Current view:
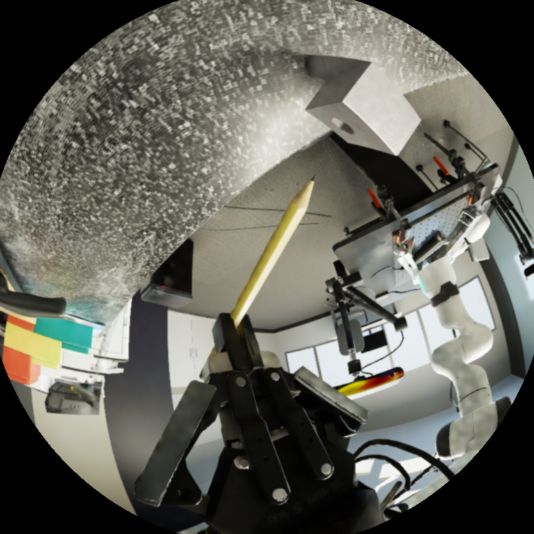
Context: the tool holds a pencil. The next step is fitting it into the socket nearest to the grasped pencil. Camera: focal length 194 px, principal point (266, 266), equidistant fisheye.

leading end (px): (315, 174)
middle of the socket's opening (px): (343, 126)
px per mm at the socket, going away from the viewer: 0.6
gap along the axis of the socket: 24.4 mm
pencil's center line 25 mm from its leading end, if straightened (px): (283, 221)
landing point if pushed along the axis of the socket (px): (347, 129)
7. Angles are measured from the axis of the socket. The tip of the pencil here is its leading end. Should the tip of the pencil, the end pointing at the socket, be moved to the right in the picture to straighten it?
Yes
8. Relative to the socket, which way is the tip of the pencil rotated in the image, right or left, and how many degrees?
Left, 4.8 degrees
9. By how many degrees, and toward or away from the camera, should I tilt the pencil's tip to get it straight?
1.9 degrees, toward the camera.
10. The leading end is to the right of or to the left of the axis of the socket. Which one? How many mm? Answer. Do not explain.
2.1 mm right
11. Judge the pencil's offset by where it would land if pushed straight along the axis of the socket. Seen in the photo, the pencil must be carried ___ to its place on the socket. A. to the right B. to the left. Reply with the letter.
B
